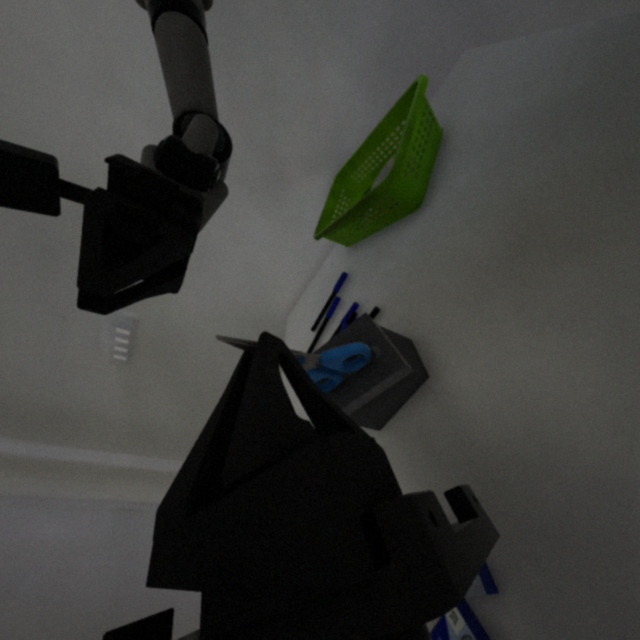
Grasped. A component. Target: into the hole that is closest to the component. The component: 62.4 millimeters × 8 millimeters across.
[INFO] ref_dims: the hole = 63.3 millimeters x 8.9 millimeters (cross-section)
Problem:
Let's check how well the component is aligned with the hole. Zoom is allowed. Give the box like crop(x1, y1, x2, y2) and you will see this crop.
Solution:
crop(110, 200, 400, 490)
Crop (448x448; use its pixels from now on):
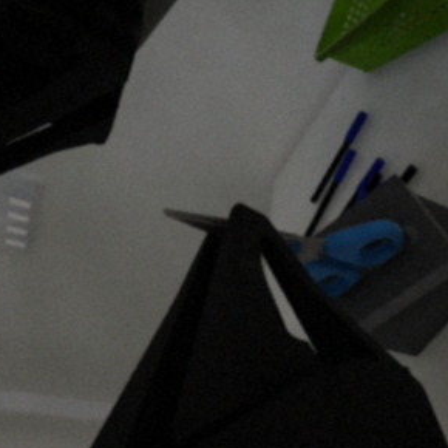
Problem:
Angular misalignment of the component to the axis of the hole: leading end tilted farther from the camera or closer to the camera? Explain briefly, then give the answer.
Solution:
If it were straight, the component would be seen about 22° from end-on
It's seen about 27° from end-on
Its rear end leans 27 - 22 = 5° farther from the camera, so its leading end points closer to the camera
Answer: Closer
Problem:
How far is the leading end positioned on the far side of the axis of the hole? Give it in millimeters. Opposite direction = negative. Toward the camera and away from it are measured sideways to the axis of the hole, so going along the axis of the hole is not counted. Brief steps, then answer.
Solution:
Leading end at [367, 267], hole at [364, 266]
Gap along the axis ≈ 3.9 mm
Pushed straight in, it lands at [369, 267]
Its miss has a component of 5.7 px closer to the camera
Scale that way ≈ 1.64 px/mm
Offset = 5.7 / 1.64 = 3.5 mm
Answer: -3.5
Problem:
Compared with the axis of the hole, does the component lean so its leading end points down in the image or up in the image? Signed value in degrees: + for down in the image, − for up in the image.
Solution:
0
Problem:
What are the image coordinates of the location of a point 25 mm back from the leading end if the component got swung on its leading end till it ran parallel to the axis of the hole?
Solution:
[349, 262]
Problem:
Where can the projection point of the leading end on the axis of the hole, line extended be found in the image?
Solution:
[361, 266]
